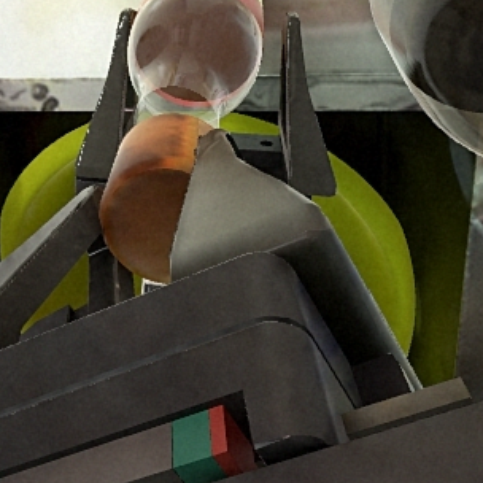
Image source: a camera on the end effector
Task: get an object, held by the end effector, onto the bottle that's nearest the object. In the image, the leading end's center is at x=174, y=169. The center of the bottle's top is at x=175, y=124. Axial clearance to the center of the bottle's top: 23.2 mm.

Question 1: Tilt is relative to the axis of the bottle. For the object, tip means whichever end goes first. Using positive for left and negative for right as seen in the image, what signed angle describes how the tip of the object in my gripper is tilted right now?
1.8°
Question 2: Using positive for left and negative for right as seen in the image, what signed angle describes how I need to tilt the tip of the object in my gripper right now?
-1.8°
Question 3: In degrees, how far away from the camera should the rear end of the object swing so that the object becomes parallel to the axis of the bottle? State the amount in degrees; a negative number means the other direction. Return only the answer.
8.1
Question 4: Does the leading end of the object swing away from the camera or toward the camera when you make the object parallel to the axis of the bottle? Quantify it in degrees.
toward, 8.1°
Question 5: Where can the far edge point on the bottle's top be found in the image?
x=168, y=160
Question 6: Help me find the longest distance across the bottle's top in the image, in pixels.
87 px
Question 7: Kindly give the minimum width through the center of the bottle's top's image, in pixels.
74 px
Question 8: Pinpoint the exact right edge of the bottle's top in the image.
x=218, y=134
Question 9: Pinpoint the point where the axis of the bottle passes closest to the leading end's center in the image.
x=165, y=167
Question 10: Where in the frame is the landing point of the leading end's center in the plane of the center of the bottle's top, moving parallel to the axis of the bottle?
x=183, y=125
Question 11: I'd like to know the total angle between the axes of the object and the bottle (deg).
8.3°
